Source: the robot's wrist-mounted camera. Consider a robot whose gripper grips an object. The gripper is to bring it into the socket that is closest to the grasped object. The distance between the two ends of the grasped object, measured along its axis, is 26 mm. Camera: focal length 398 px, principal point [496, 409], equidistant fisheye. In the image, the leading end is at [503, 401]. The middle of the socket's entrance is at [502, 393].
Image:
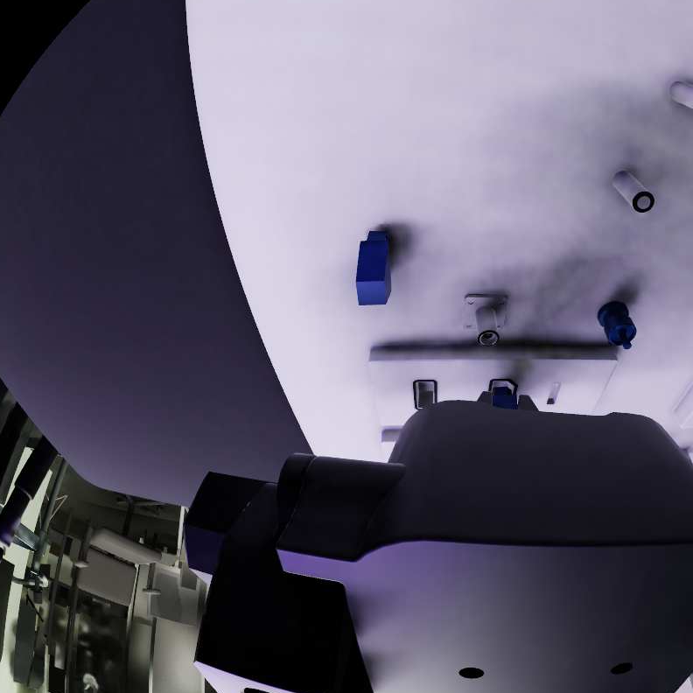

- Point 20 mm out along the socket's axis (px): [507, 427]
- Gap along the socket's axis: 5 mm
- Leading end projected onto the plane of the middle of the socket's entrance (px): [502, 393]
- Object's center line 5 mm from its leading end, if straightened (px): [504, 409]
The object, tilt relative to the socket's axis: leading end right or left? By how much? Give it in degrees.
Right, 4°
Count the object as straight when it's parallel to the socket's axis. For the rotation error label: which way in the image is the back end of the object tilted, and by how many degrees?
Left, 4°
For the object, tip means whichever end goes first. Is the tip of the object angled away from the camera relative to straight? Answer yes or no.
yes
